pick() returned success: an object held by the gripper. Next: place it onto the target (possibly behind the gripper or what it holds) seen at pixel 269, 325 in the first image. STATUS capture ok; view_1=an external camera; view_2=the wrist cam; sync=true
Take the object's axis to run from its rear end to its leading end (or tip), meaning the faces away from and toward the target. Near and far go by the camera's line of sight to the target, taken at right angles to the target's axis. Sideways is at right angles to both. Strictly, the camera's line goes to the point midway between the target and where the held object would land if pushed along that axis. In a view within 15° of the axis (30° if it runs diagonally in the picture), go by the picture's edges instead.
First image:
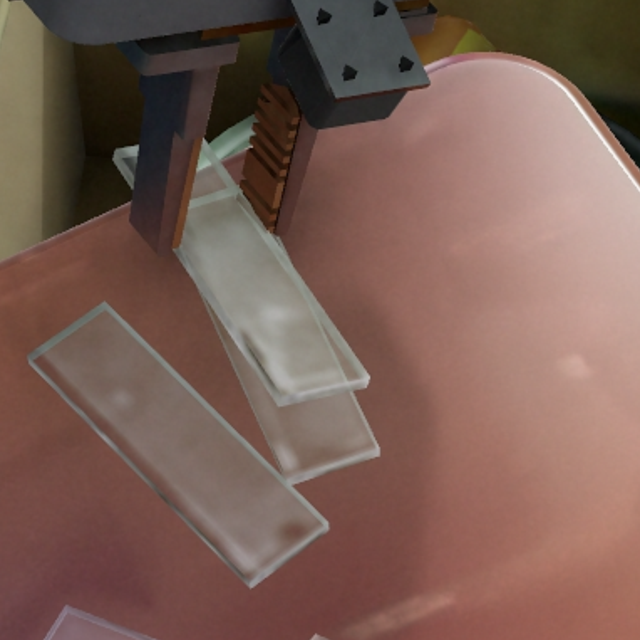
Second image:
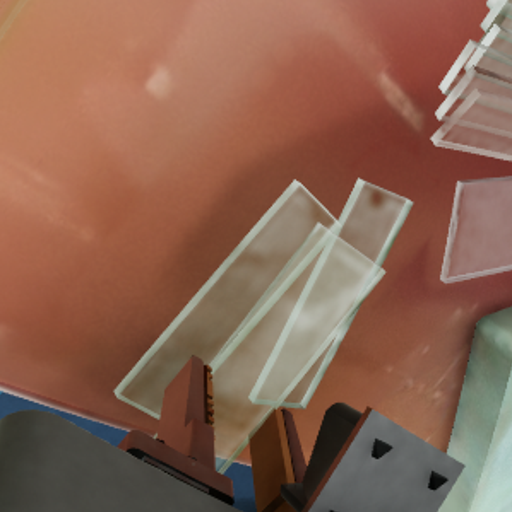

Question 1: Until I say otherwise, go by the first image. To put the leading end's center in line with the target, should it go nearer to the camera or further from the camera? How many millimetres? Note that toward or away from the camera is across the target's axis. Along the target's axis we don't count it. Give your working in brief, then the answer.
The first image: leading end at [236, 271], target at [269, 325]
The second image: leading end at [259, 362], target at [231, 310]
Let g be the gap along the axis, d the offset away from the first image's camera, and s the offset to the right in the first image
s ≈ -7.3 mm
In the first image it looks 14.2 mm out along the axis: 0.58 g + 0.82 d + 0.01 s = 14.2
In the second image it looks 18.2 mm out along the axis: 0.64 g - 0.09 d - 0.76 s = 18.2
Solving: g = 20.2 mm, d = 3.1 mm
Answer: 3.1 mm nearer

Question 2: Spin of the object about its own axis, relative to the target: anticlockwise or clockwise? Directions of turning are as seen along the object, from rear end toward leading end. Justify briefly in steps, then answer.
Across its leading end, its midline runs from [193, 279] to [280, 263]
Matched to the target, that would run from [190, 275] to [282, 267]
So it's rolled about 7° anticlockwise
Answer: Anticlockwise

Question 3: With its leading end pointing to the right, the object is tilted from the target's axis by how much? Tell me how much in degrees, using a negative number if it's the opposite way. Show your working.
Leading end at [236, 271]
10 mm back along its center line: [246, 243]
If it were straight, that would be at [235, 248]
The difference has a component of 11.5 px to the right
At about 3.94 px/mm, that's 11.5 / 3.94 = 2.9 mm
Its rear end leans asin(2.9 / 10) = 17° that way, so its leading end points to the left
Answer: -17

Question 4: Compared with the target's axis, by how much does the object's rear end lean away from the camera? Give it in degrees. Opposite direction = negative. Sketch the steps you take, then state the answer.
Leading end at [236, 271]
10 mm back along its center line: [246, 243]
If it were straight, that would be at [235, 248]
The difference has a component of 6.0 px further from the camera
At about 3.18 px/mm, that's 6.0 / 3.18 = 1.9 mm
Its rear end leans asin(1.9 / 10) = 11° that way, so its leading end points nearer to the camera
Answer: 11

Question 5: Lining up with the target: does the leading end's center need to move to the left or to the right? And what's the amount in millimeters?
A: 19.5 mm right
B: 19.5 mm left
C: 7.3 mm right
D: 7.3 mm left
C

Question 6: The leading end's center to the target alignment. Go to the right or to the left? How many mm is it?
7.3 mm right
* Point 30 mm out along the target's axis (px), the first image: [264, 257]
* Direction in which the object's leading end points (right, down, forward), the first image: [-0.25, 0.73, 0.64]
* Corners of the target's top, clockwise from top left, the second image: [300, 182], [343, 225], [169, 424], [115, 397]
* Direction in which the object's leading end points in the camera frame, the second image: [-0.16, -0.33, 0.93]
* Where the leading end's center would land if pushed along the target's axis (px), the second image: [232, 330]
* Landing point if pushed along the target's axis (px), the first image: [240, 317]

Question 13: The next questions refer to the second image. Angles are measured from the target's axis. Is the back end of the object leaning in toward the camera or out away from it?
toward

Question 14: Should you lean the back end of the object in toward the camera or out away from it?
away
